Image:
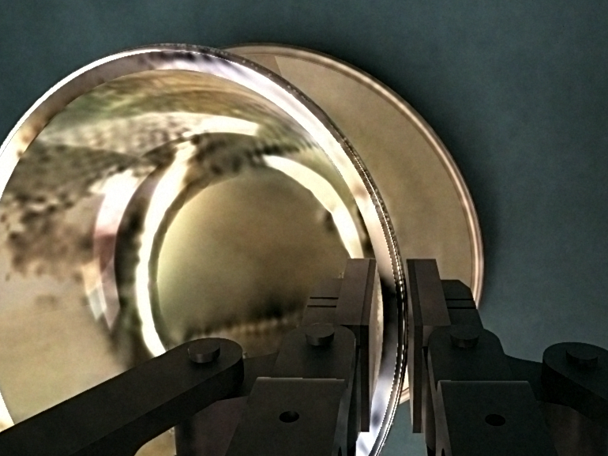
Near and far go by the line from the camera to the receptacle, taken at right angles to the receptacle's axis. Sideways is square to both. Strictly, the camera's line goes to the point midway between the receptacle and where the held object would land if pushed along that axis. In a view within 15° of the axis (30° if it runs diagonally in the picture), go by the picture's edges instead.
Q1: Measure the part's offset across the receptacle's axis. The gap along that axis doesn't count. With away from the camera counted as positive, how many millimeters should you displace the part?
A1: -0.9 mm

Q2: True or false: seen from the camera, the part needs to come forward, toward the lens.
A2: True

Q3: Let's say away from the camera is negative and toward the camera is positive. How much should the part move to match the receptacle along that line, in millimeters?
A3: +0.9 mm

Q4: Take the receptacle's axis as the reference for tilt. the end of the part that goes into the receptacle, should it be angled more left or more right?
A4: left

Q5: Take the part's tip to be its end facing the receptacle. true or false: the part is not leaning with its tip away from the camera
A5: false

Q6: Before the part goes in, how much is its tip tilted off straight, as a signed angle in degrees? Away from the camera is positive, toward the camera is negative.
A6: +11.8°
